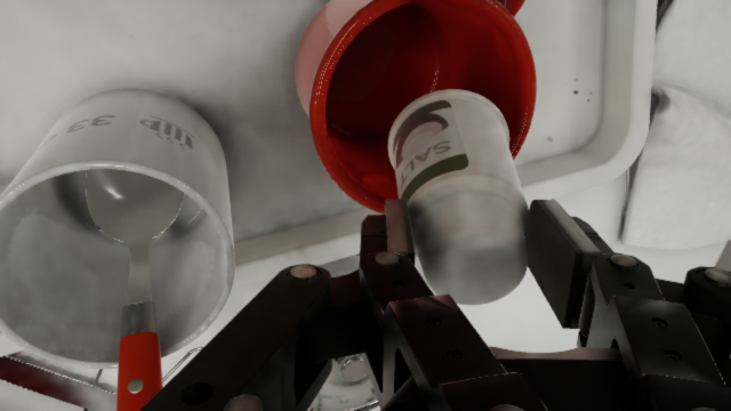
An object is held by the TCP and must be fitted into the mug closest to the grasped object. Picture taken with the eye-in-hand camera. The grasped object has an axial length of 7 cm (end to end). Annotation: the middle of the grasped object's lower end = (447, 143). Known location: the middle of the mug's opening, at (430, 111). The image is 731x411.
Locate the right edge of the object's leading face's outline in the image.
(507, 146)

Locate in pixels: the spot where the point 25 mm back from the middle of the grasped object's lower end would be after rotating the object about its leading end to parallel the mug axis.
(477, 165)

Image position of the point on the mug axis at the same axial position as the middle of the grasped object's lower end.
(438, 116)

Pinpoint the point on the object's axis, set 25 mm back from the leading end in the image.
(456, 181)

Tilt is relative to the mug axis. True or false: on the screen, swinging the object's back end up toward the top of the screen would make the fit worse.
False

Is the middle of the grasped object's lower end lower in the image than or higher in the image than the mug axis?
lower

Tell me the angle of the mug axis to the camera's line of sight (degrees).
27

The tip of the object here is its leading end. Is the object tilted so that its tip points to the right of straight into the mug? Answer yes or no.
yes

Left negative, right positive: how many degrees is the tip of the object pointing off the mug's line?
15°

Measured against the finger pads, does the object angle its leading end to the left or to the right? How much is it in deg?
0°

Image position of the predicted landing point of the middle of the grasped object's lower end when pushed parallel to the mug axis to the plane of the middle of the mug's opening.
(439, 137)

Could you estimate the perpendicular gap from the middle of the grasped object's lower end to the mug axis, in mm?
11.4
